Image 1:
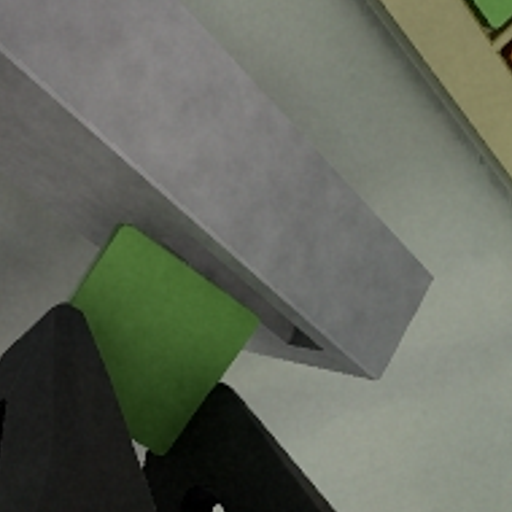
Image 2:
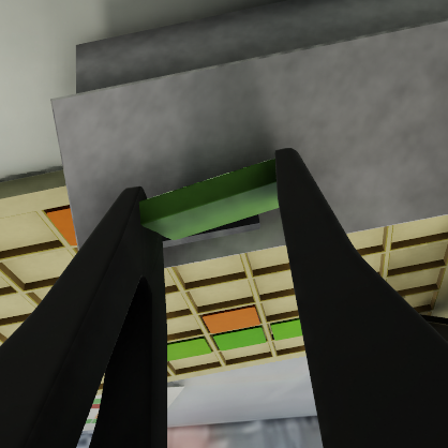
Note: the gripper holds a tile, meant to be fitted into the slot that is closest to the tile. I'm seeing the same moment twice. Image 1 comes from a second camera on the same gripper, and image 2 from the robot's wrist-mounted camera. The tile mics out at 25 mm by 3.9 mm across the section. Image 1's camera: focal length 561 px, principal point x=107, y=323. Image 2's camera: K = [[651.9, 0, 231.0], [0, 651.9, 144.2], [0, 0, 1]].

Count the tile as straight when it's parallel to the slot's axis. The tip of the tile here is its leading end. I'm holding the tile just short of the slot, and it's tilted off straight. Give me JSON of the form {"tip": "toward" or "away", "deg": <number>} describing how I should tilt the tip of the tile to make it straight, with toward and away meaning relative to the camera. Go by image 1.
{"tip": "away", "deg": 13}

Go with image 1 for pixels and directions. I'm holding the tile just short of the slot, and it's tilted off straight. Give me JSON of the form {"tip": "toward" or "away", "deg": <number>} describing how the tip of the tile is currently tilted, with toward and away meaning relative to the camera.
{"tip": "toward", "deg": 13}

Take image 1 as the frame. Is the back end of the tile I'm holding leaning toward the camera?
No.

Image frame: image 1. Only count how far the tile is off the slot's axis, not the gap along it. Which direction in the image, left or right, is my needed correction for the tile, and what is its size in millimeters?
Right, 8 mm

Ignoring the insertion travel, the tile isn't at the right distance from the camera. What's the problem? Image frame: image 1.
It's too close to the camera.

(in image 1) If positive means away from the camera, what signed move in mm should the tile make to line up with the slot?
+5 mm

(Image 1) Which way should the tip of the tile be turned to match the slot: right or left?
Left
